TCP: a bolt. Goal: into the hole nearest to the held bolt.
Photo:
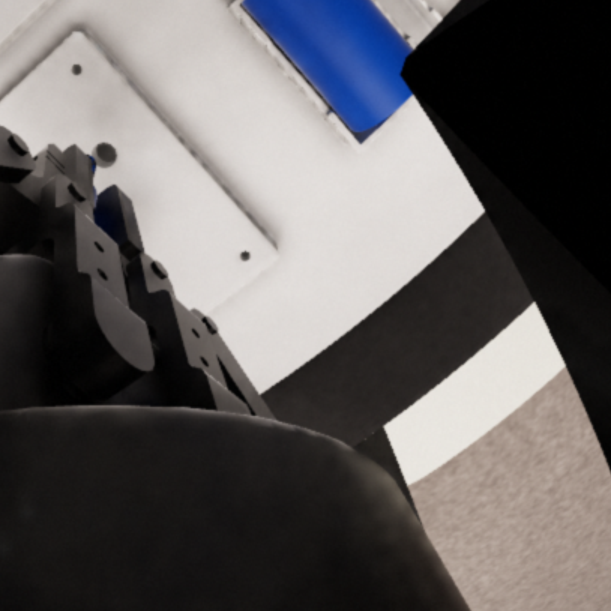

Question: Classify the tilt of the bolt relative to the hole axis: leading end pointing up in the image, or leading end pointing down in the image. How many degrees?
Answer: Unclear from this view: somewhere between 48° up and 11° down. I'd look again from closer, or from another side.

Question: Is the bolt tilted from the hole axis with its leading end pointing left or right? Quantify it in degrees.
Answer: Unclear from this view: probably between 55° left and 4° right. I'd look again from closer, or from another side.

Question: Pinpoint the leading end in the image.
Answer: [84, 163]

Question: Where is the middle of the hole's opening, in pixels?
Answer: [103, 155]

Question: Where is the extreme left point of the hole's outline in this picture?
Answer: [91, 154]

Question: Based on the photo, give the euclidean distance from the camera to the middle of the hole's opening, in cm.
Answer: 20.9 cm

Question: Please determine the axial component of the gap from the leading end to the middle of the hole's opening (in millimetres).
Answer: 14.4 mm

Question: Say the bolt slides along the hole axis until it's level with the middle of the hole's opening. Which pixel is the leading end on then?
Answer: [92, 155]

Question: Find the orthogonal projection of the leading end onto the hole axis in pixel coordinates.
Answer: [96, 163]
